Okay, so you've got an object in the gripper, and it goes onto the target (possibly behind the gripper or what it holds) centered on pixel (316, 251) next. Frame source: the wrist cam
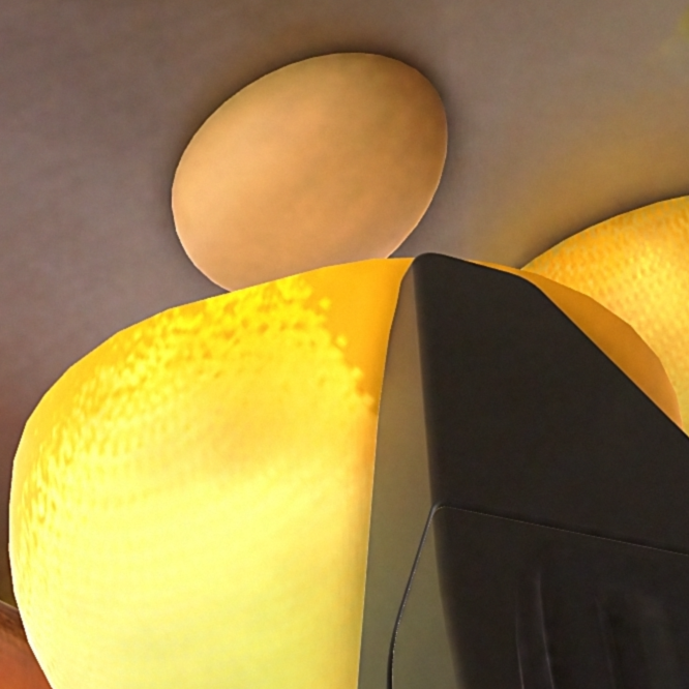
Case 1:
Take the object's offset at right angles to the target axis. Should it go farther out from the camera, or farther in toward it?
Farther out from the camera, 4.3 mm.

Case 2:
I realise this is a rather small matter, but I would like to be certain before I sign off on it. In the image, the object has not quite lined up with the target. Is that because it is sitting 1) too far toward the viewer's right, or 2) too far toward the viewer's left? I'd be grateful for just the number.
1

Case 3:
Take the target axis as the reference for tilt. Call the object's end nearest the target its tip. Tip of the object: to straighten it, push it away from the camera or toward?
Toward

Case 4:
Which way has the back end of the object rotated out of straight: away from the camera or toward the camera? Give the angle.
Toward the camera, 4°

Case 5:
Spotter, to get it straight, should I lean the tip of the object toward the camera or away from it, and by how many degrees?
Toward the camera, 4°
